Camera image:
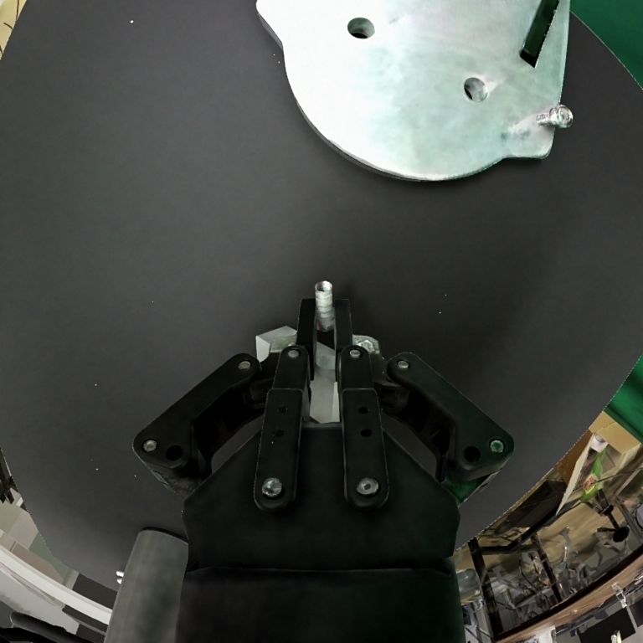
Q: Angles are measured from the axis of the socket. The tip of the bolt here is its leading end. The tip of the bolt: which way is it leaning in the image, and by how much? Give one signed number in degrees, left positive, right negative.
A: -3°

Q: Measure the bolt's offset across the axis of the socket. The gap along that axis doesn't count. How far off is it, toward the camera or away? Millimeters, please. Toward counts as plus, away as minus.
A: -2 mm

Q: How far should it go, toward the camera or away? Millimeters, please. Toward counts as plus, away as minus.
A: +2 mm

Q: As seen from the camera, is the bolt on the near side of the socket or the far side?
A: far

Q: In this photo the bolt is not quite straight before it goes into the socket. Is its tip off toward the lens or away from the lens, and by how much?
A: Away from the lens, 20°

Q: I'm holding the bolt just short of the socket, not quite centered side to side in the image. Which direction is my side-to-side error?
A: Leftward.

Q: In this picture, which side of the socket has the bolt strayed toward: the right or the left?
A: It has strayed toward the left.

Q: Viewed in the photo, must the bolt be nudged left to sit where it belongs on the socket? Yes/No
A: No
